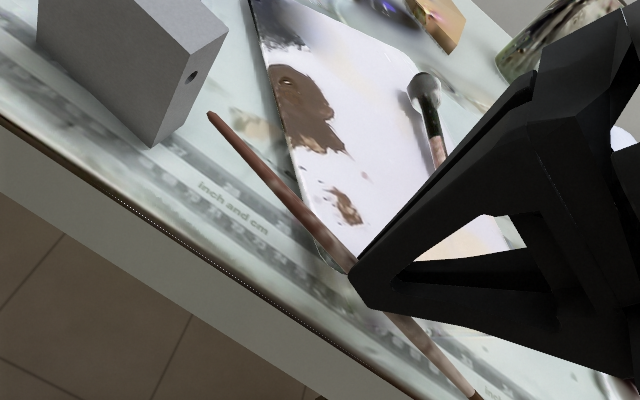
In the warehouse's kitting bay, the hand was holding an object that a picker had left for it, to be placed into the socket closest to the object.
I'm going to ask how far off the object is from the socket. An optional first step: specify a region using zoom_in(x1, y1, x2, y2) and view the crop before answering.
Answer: zoom_in(130, 30, 310, 210)
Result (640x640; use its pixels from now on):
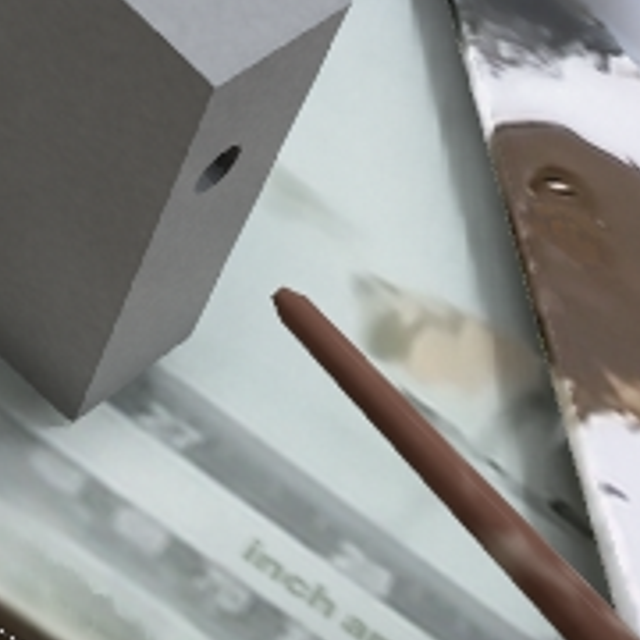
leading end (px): (277, 291)
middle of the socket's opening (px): (217, 169)
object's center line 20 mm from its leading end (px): (434, 459)
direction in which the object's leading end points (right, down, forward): [-0.67, -0.73, -0.12]
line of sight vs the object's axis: 82°
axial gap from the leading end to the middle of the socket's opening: 12.0 mm
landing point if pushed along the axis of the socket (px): (176, 195)
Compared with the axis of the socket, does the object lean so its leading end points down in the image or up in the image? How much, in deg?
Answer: 3° up
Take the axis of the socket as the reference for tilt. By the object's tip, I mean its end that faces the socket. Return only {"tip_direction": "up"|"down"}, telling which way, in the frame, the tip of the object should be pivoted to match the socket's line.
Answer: {"tip_direction": "down"}
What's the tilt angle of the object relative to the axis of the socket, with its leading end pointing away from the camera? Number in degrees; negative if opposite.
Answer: -4
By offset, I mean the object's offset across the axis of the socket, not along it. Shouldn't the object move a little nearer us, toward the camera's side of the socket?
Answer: No
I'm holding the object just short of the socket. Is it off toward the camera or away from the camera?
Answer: It's off toward the camera.
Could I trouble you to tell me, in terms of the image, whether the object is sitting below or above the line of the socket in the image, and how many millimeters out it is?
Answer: Below, 4.2 mm
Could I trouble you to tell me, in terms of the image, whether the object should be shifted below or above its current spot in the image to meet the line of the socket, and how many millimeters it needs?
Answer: Above, 4.2 mm
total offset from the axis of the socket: 5.6 mm
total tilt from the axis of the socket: 5°
